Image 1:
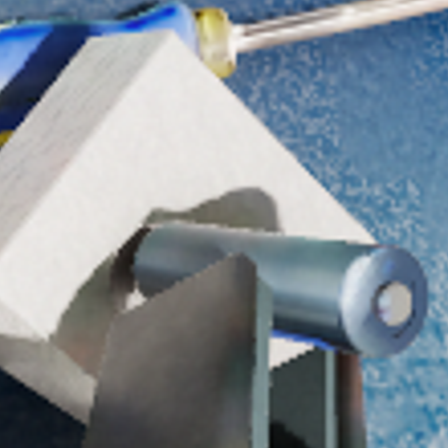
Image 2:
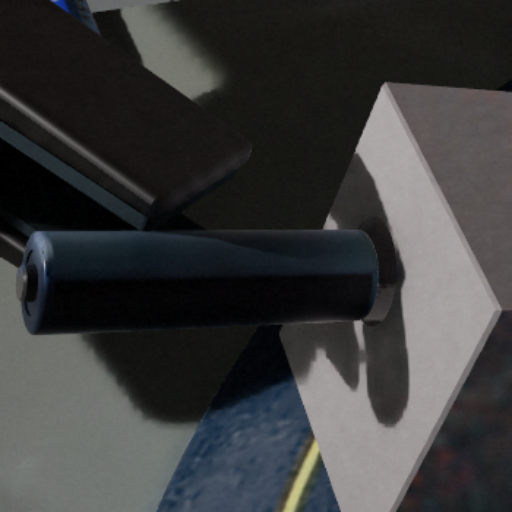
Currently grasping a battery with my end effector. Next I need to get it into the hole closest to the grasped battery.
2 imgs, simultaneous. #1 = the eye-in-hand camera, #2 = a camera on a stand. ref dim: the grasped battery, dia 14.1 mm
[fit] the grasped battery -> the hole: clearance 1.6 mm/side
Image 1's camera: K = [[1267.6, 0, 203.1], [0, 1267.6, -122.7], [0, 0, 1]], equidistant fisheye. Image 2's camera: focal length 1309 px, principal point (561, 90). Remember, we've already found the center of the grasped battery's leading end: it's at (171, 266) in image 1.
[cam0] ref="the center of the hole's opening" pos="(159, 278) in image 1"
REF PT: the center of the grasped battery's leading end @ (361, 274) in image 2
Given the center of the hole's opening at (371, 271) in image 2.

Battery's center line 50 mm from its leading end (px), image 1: (395, 303)
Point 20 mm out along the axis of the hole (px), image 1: (233, 293)
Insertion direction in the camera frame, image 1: [-0.55, 0.16, 0.82]
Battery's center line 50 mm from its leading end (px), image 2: (22, 283)
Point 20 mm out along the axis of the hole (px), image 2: (250, 272)
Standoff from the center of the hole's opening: 2.8 mm
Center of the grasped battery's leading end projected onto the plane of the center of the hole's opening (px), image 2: (377, 274)
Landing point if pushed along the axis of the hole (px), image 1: (161, 264)
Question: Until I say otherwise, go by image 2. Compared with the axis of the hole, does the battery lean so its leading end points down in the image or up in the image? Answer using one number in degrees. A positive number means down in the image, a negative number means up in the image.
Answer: -1
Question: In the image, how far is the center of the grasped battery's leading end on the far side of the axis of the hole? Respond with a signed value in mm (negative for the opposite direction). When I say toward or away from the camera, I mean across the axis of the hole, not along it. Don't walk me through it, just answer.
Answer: -2.1
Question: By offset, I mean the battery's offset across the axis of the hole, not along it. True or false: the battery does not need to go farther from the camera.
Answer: False
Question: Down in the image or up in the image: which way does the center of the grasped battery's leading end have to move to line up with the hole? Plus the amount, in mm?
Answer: Up, 0.6 mm
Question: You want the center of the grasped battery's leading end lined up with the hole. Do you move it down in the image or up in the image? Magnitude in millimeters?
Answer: Up, 0.6 mm
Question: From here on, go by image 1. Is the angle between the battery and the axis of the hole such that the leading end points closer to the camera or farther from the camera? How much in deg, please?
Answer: 0°
